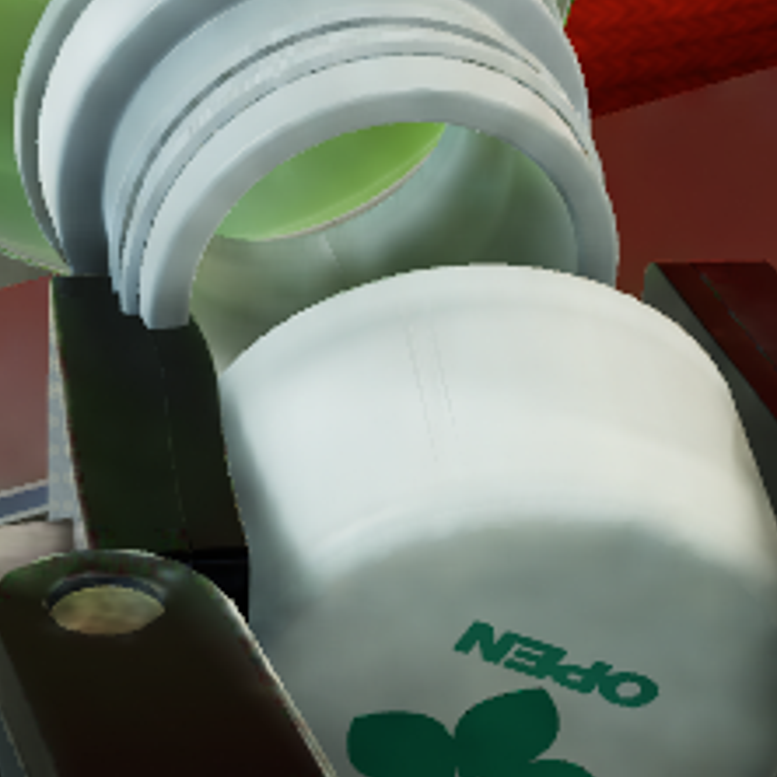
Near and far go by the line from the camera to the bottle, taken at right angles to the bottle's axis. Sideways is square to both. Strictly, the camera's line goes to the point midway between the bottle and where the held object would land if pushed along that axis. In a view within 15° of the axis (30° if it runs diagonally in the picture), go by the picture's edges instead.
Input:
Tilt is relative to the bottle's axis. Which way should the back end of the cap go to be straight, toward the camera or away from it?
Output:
Toward the camera, by 3°.
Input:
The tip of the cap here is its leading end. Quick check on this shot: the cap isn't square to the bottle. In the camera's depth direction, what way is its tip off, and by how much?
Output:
Toward the camera, 3°
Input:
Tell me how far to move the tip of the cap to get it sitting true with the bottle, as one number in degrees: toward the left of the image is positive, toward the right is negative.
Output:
8°
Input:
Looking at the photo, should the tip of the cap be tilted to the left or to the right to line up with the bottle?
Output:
To the left.
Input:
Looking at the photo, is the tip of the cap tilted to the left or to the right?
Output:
To the right.
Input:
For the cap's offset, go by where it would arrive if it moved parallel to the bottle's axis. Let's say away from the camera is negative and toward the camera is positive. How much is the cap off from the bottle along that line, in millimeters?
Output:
-8.2 mm
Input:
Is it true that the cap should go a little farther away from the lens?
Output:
No
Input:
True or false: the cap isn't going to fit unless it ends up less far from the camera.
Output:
True
